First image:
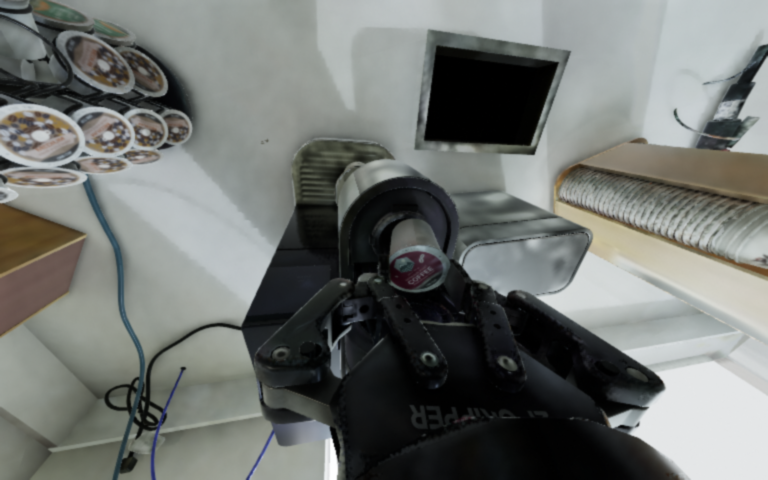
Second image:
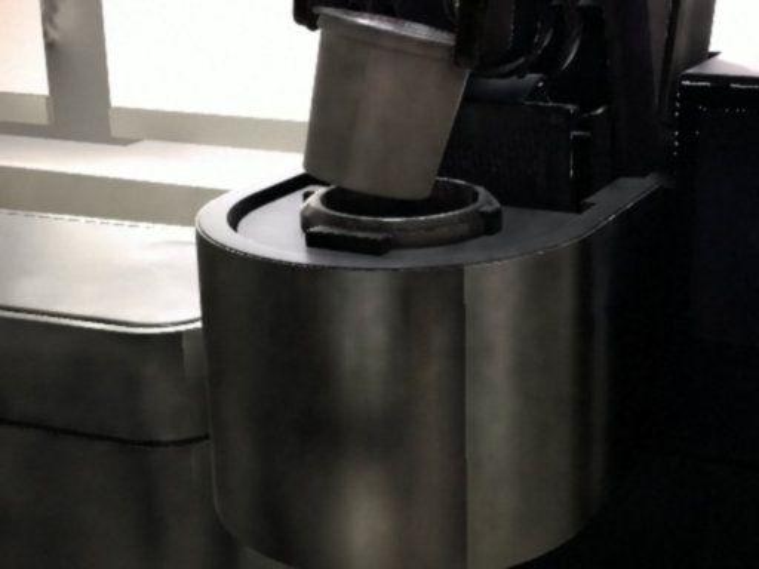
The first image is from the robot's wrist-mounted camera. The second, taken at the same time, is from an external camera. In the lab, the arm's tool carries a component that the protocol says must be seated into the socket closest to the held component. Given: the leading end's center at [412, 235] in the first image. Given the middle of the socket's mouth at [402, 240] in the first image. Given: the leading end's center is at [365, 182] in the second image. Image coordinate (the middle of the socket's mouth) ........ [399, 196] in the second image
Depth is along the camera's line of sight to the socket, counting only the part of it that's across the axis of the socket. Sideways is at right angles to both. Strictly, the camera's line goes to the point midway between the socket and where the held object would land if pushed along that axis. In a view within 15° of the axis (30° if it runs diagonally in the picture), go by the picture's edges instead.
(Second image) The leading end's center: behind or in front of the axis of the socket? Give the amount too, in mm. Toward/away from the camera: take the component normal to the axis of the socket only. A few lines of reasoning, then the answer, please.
The second image: leading end at [365, 182], socket at [399, 196]
The first image: leading end at [412, 235], socket at [402, 240]
Let g be the gap along the axis, d the offset away from the second image's camera, and s the offset to the right in the second image
s ≈ -9.5 mm
In the second image it looks 4.4 mm out along the axis: 0.97 g + 0.25 d = 4.4
In the first image it looks -0.3 mm out along the axis: 0.54 g + 0.84 d - 0.03 s = -0.3
Solving: g = 5.7 mm, d = -4.3 mm
Answer: in front, 4.3 mm
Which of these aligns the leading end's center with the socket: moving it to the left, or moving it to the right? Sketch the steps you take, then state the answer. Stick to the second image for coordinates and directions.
Leading end at [365, 182], socket at [399, 196]
Gap along the axis ≈ 5.7 mm
Pushed straight in, it lands at [366, 201]
Its miss has a component of 33.2 px to the left
Scale that way ≈ 3.48 px/mm
Offset = 33.2 / 3.48 = 9.5 mm
Answer: right
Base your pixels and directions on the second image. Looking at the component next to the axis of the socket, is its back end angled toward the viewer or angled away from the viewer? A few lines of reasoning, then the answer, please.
If it were straight, the component would be seen about 76° from end-on
It's seen about 80° from end-on
Its back end leans 80 - 76 = 4° away from the viewer, so its leading end points toward the viewer
Answer: away
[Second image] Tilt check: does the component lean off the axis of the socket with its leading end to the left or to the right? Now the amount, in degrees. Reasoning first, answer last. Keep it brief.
Leading end at [365, 182]
30 mm back along its center line: [389, 78]
If it were straight, that would be at [362, 77]
The difference has a component of 26.5 px to the right
At about 3.59 px/mm, that's 26.5 / 3.59 = 7.4 mm
Its back end leans asin(7.4 / 30) = 14° that way, so its leading end points to the left
Answer: left, 14°
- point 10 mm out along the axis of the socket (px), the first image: [405, 246]
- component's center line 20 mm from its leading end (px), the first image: [414, 249]
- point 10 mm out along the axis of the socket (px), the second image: [398, 162]
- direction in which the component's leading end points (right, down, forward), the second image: [-0.22, 0.95, 0.24]
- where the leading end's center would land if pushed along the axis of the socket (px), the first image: [410, 232]
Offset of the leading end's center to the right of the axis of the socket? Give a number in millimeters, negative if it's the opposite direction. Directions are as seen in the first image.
9.8
